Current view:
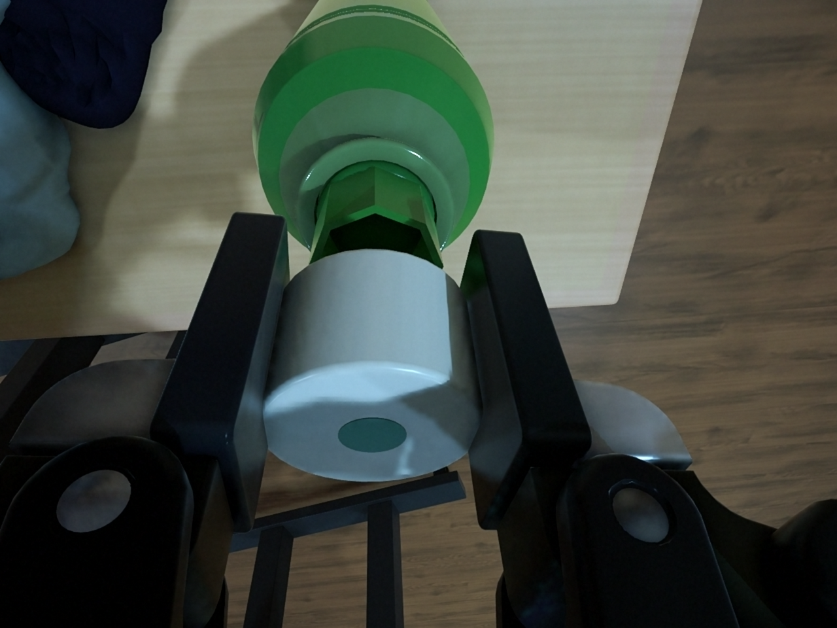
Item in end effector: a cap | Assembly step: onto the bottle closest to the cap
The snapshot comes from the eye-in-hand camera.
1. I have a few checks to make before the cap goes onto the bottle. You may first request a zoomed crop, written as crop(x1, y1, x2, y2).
crop(200, 170, 620, 590)
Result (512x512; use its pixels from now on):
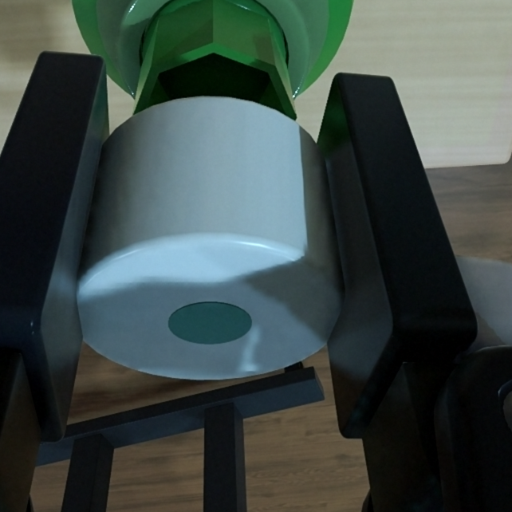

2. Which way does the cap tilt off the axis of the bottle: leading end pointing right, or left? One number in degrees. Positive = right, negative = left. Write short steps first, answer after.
Leading end at (212, 181)
20 mm back along its center line: (210, 318)
If it were straight, that would be at (212, 300)
The difference has a component of 2.4 px left
At about 9.42 px/mm, that's 2.4 / 9.42 = 0.3 mm
Its tail end leans asin(0.3 / 20) = 1° that way, so its leading end points right
Answer: 1

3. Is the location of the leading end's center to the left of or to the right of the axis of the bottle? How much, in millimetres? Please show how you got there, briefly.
Leading end at (212, 181), bottle at (215, 118)
Gap along the axis ≈ 15.2 mm
Pushed straight on, it lands at (212, 118)
Its miss has a component of 2.3 px left
Scale that way ≈ 6.68 px/mm
Offset = 2.3 / 6.68 = 0.3 mm
Answer: Left, 0.3 mm

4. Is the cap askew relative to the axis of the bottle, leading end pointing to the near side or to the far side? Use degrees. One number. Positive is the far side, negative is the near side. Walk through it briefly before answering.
Leading end at (212, 181)
20 mm back along its center line: (210, 318)
If it were straight, that would be at (212, 300)
The difference has a component of 19.7 px to the far side
At about 6.1 px/mm, that's 19.7 / 6.1 = 3.2 mm
Its tail end leans asin(3.2 / 20) = 9° that way, so its leading end points to the near side
Answer: -9

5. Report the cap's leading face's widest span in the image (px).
231 px

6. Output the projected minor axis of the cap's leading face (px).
155 px

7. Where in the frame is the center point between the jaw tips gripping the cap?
(216, 126)

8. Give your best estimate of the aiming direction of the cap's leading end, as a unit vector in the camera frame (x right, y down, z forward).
[-0.05, -0.74, 0.67]
